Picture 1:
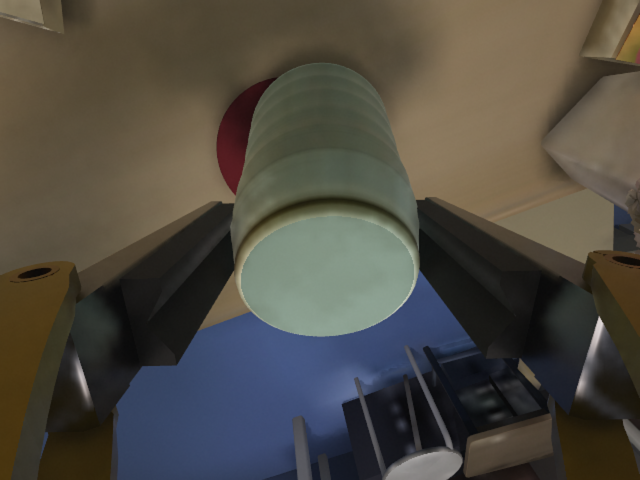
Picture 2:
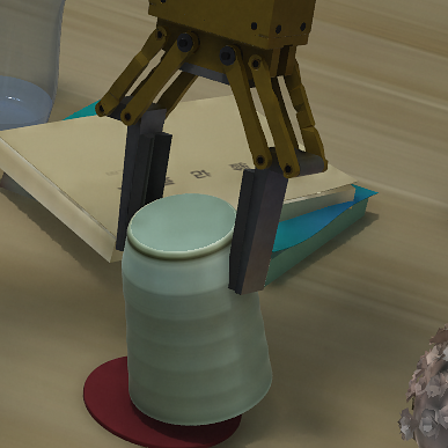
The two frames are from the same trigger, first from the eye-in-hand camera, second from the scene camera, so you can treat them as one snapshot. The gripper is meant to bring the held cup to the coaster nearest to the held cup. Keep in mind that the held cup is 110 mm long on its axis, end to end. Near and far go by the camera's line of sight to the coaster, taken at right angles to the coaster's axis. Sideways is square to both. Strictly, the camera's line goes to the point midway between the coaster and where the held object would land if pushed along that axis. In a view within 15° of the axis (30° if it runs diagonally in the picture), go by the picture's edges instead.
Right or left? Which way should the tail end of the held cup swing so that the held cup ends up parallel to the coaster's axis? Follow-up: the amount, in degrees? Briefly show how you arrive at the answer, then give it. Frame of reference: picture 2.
Leading end at [200, 383]
50 mm back along its center line: [194, 311]
If it were straight, that would be at [213, 309]
The difference has a component of 18.6 px left
At about 1.79 px/mm, that's 18.6 / 1.79 = 10.4 mm
Its tail end leans asin(10.4 / 50) = 12° that way, so its leading end points right
Final answer: right, 12 deg
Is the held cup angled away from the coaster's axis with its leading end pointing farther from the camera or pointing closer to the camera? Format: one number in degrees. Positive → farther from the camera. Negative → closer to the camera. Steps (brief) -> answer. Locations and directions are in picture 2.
Leading end at [200, 383]
50 mm back along its center line: [194, 311]
If it were straight, that would be at [213, 309]
The difference has a component of 3.5 px closer to the camera
At about 0.93 px/mm, that's 3.5 / 0.93 = 3.8 mm
Its tail end leans asin(3.8 / 50) = 4° that way, so its leading end points farther from the camera
Final answer: 4
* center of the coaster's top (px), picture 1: [292, 157]
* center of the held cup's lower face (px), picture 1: [319, 141]
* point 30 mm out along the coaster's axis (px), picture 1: [297, 172]
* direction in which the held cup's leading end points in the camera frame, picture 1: [-0.04, -0.66, 0.75]
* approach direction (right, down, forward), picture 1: [-0.17, -0.51, 0.85]
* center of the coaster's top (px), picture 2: [162, 399]
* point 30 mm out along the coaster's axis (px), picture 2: [170, 355]
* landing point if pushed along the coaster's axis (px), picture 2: [197, 403]
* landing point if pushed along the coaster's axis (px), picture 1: [315, 136]
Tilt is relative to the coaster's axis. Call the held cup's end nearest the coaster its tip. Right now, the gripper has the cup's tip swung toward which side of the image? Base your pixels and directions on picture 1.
Right
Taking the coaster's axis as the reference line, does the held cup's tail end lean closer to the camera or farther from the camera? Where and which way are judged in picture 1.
farther
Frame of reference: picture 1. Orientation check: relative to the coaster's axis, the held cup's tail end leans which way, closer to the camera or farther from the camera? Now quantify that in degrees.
farther, 6 deg
